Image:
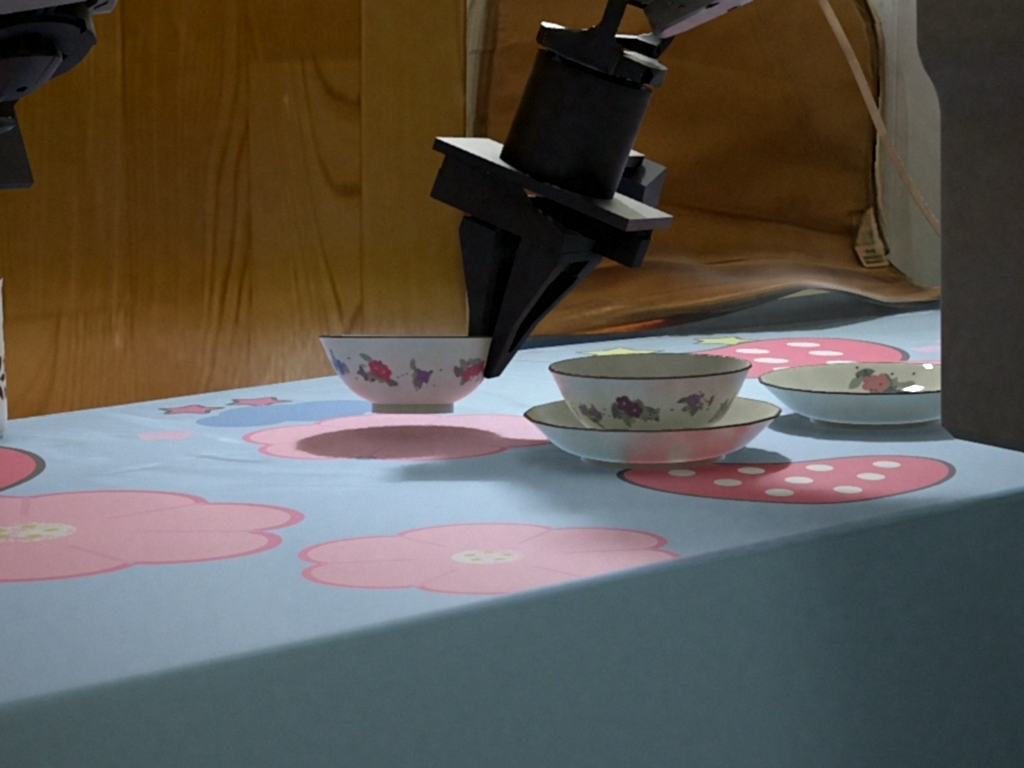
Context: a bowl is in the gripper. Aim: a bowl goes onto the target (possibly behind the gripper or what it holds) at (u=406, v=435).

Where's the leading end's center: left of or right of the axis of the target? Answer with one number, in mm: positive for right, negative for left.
3.1

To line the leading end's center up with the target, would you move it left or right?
Left

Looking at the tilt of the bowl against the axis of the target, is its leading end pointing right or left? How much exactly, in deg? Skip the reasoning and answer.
Left, 2°

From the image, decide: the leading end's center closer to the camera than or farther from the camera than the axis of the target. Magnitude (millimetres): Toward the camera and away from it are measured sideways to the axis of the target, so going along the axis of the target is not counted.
Unclear from this view: probably between 2.0 mm closer and 11.0 mm farther. A closer look or another angle would help.

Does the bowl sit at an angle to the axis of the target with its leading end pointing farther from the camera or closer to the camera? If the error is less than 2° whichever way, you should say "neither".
Closer
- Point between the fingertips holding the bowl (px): (482, 375)
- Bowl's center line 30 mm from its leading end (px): (412, 350)
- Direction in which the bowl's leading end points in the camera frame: [0.00, 1.00, 0.03]
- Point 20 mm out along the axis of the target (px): (405, 394)
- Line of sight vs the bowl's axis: 88°
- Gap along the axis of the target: 10.3 mm
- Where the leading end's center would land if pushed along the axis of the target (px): (413, 433)
